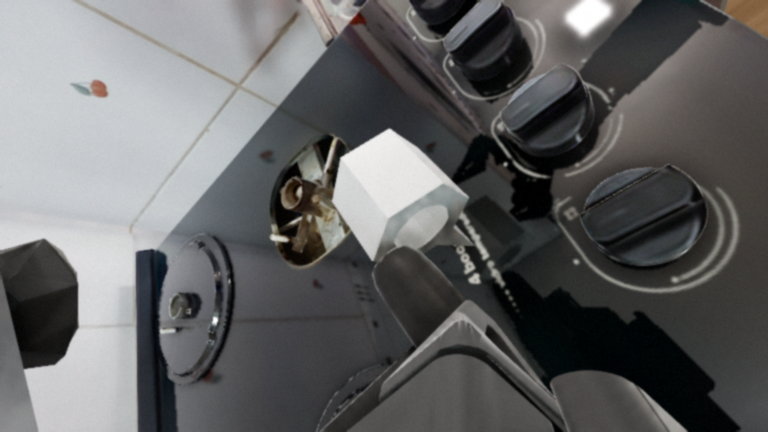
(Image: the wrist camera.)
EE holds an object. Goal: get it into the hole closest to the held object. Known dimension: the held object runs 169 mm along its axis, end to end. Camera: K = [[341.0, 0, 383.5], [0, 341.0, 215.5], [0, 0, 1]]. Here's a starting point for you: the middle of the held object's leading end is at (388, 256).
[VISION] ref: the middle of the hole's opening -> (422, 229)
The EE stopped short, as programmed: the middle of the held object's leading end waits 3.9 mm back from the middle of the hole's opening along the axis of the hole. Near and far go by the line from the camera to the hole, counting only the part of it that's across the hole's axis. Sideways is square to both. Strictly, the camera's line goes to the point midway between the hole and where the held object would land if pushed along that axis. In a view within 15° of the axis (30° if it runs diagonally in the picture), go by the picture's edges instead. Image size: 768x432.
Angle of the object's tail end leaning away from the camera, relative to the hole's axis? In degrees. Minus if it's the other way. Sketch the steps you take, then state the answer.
If it were straight, the object would be seen about 63° from end-on
It's seen about 73° from end-on
Its tail end leans 73 - 63 = 10° further from the camera, so its leading end points nearer to the camera
So: 10
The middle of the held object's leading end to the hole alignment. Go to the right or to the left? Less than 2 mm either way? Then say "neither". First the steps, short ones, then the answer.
Leading end at (388, 256), hole at (422, 229)
Gap along the axis ≈ 3.9 mm
Pushed straight in, it lands at (384, 250)
Its miss has a component of 43.1 px to the left
Scale that way ≈ 2.25 px/mm
Offset = 43.1 / 2.25 = 19.2 mm
So: Right
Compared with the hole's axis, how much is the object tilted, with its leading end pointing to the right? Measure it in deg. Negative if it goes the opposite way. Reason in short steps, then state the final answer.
Leading end at (388, 256)
20 mm back along its center line: (417, 293)
If it were straight, that would be at (414, 293)
The difference has a component of 1.3 px to the right
At about 2.48 px/mm, that's 1.3 / 2.48 = 0.5 mm
Its tail end leans asin(0.5 / 20) = 1° that way, so its leading end points to the left
So: -1
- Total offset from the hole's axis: 20.2 mm
